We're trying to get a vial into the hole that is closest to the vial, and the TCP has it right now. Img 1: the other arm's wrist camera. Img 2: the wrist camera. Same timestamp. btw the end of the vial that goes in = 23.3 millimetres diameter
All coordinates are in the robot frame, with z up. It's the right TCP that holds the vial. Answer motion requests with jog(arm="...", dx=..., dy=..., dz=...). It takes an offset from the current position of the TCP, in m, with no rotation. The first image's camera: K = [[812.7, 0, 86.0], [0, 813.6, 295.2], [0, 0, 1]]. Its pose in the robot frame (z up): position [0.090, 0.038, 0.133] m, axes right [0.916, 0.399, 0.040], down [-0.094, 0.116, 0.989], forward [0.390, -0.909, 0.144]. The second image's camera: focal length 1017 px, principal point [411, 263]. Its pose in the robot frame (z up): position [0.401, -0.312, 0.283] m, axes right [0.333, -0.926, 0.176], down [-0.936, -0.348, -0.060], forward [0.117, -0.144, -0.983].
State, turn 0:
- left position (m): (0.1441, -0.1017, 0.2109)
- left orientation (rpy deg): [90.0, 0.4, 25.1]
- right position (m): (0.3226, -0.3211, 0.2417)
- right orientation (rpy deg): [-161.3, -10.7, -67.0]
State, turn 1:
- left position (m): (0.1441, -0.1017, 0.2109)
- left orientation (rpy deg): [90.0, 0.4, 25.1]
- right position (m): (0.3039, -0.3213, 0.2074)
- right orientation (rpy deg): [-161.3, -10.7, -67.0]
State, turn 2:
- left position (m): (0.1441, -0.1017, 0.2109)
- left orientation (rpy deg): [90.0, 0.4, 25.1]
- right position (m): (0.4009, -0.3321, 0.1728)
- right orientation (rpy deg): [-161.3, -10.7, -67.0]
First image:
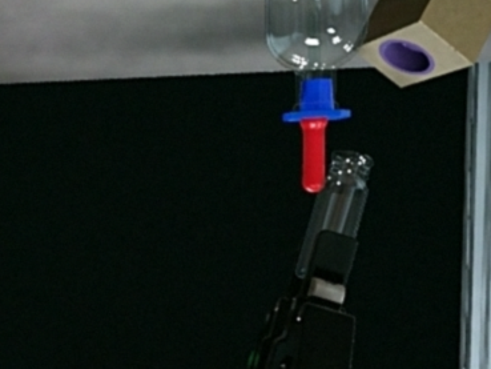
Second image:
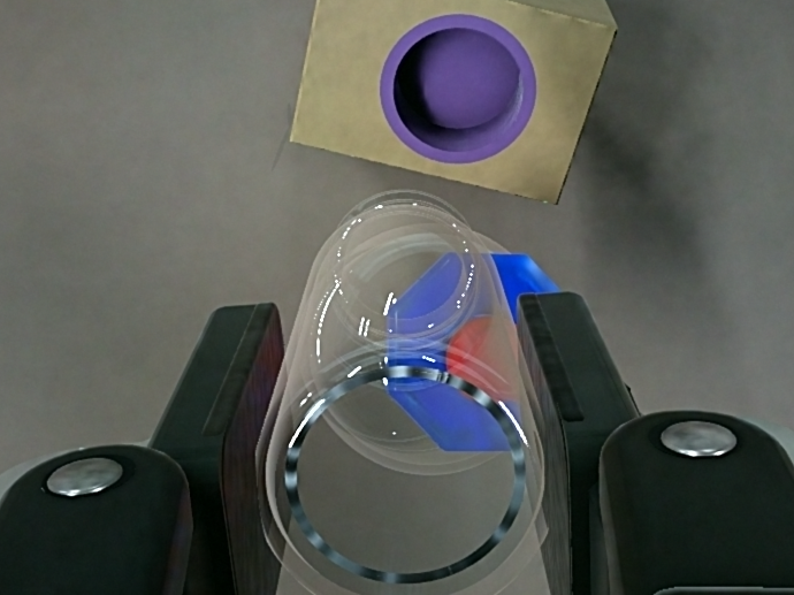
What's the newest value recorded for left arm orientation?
[90.0, 0.4, 25.1]

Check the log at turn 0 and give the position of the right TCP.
(0.3226, -0.3211, 0.2417)
